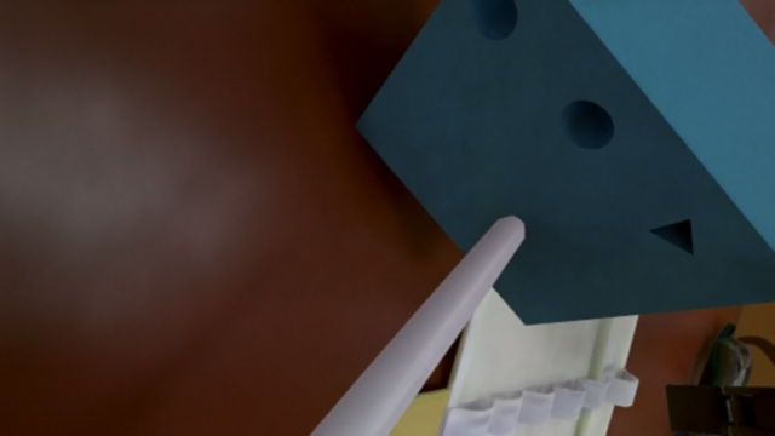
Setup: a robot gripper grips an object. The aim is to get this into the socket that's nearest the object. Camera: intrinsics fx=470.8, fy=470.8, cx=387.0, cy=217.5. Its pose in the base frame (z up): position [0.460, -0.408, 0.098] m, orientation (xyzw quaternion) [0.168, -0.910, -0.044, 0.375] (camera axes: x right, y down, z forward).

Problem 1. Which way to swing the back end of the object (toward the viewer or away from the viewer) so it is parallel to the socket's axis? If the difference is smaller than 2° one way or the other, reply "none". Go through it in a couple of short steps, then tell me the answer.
If it were straight, the object would be seen about 53° from end-on
It's seen about 58° from end-on
Its back end leans 58 - 53 = 5° away from the viewer, so its leading end points toward the viewer
So: Toward
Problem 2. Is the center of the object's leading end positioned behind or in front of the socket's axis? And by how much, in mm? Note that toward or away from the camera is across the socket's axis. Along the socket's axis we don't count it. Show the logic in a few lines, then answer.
Leading end at (516, 222), socket at (585, 125)
Gap along the axis ≈ 21.6 mm
Pushed straight in, it lands at (587, 142)
Its miss has a component of 12.5 px away from the viewer
Scale that way ≈ 5.09 px/mm
Offset = 12.5 / 5.09 = 2.5 mm
So: Behind, 2.5 mm
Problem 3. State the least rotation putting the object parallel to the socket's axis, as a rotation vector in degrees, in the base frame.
[1, 0, -6]
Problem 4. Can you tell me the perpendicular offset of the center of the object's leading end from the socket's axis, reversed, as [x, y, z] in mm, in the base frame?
[2.6, -1.9, 0.0]
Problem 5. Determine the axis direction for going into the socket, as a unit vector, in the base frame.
[-0.59, -0.81, 0.00]
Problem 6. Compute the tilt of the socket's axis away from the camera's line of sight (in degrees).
40°
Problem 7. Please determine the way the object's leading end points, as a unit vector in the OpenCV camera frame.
[0.63, -0.67, 0.38]
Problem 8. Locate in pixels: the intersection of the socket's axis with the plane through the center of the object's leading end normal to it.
(512, 204)
